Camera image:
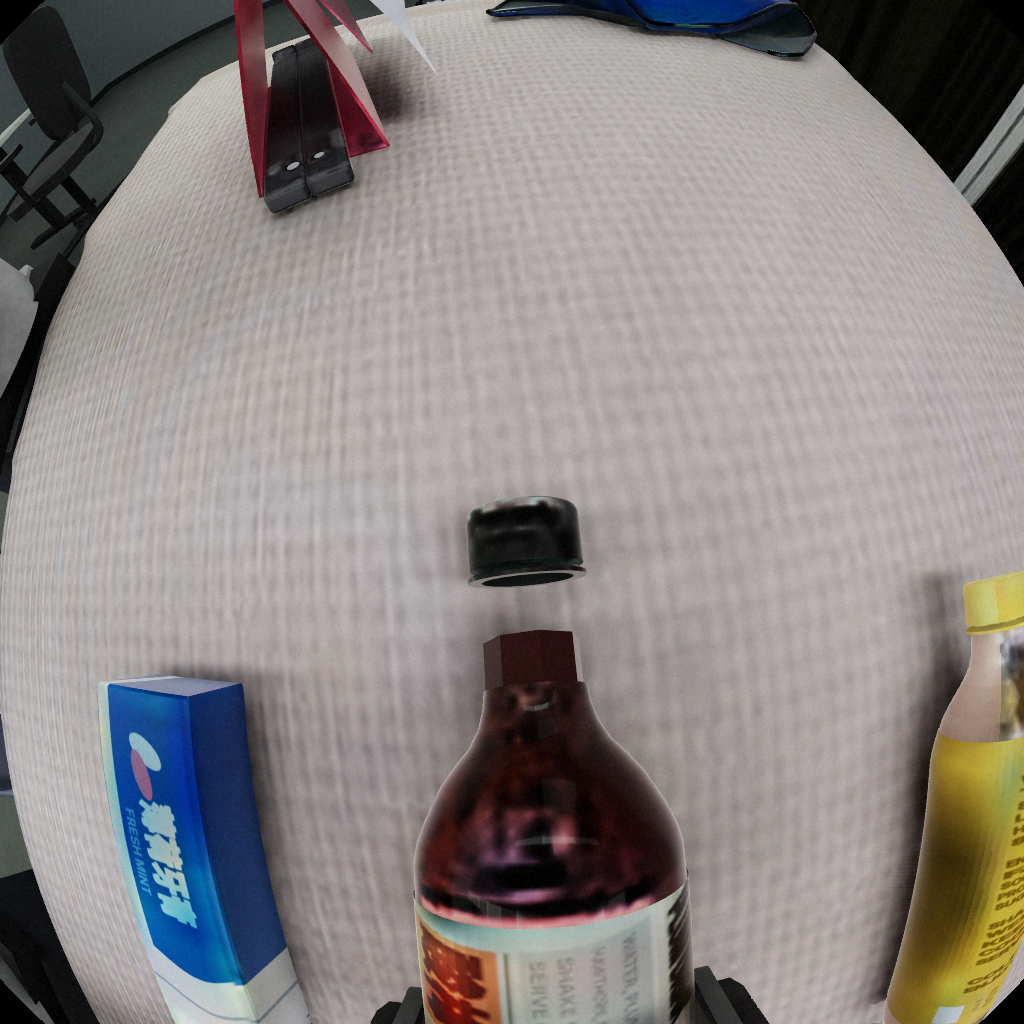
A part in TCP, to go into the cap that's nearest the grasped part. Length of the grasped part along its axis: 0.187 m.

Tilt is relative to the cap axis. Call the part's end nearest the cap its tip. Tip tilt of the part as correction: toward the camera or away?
As correction, the tip should be tilted 14° toward the camera.
